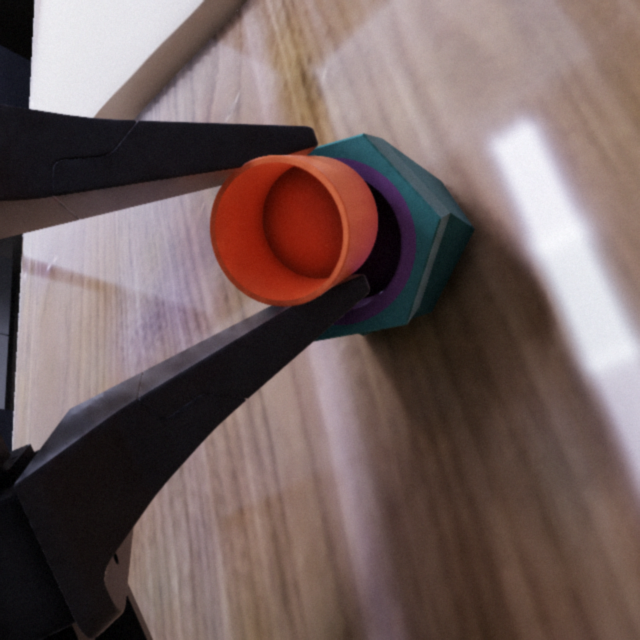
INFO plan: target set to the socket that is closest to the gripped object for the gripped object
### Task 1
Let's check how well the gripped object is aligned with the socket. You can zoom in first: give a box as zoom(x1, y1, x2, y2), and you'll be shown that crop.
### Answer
zoom(180, 0, 500, 320)
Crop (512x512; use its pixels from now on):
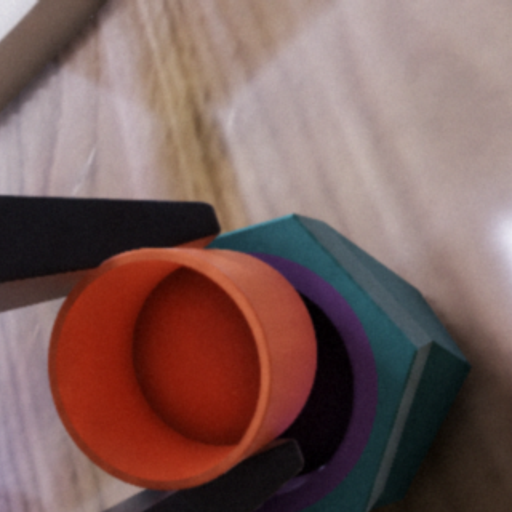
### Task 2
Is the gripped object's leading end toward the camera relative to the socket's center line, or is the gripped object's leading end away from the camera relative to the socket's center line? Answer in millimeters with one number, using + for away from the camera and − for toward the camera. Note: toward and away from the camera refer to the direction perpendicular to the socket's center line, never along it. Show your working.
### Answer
Leading end at (221, 353), socket at (243, 390)
Gap along the axis ≈ 1.6 mm
Pushed straight in, it lands at (224, 352)
Its miss has a component of 7.3 px away from the camera
Scale that way ≈ 6.68 px/mm
Offset = 7.3 / 6.68 = 1.1 mm
So: 1.1
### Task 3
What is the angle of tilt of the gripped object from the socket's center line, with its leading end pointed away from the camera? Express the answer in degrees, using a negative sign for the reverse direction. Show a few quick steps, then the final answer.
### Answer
If it were straight, the gripped object would be seen about 17° from end-on
It's seen about 19° from end-on
Its back end leans 19 - 17 = 2° away from the camera, so its leading end points toward the camera
So: -2
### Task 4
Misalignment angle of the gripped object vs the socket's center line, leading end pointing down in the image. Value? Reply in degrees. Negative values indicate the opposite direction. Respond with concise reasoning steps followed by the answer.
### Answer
Leading end at (221, 353)
20 mm back along its center line: (170, 368)
If it were straight, that would be at (174, 364)
The difference has a component of 2.7 px down in the image
At about 8.2 px/mm, that's 2.7 / 8.2 = 0.3 mm
Its back end leans asin(0.3 / 20) = 1° that way, so its leading end points up in the image
So: -1
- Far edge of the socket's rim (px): (145, 420)
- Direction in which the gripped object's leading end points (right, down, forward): [0.31, -0.24, 0.92]
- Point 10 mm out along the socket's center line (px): (223, 397)
